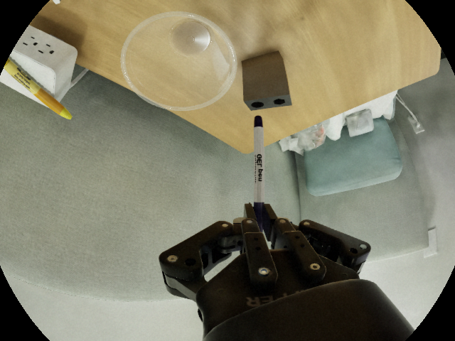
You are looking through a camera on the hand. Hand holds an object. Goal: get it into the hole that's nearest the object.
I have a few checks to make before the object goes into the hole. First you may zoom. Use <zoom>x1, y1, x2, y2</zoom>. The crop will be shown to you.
<zoom>210, 80, 310, 180</zoom>
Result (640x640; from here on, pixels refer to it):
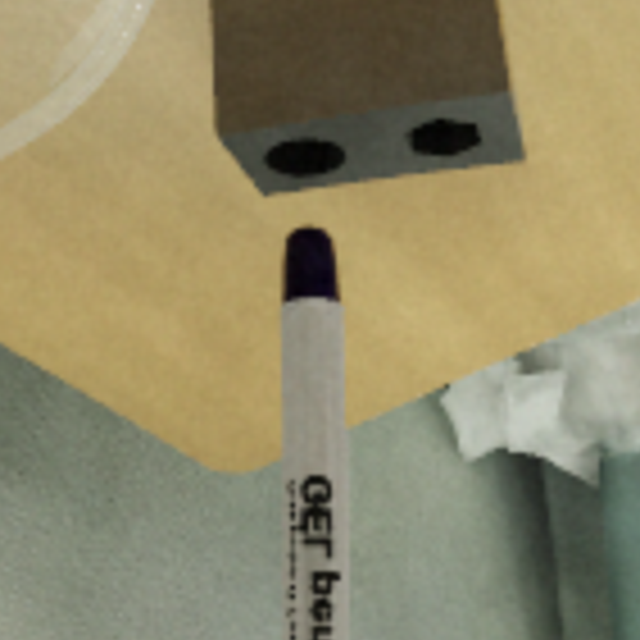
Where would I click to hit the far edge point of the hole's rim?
x=306, y=176
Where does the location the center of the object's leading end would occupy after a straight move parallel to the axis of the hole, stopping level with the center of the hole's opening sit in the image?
x=304, y=166
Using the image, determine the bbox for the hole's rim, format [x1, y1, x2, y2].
[264, 138, 346, 176]
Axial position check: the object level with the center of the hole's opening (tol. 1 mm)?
no
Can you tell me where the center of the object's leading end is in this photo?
x=308, y=229
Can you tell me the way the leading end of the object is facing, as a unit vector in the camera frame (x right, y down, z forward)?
[0.02, -0.99, 0.11]
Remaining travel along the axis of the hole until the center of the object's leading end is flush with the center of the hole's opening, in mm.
12 mm
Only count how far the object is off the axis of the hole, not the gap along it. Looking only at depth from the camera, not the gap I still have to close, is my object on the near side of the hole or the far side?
It's on the far side.
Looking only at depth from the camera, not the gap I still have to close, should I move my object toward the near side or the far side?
Toward the near side.
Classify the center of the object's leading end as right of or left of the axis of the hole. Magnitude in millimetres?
0 mm
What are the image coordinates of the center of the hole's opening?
x=305, y=158
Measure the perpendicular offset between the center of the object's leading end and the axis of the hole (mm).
3
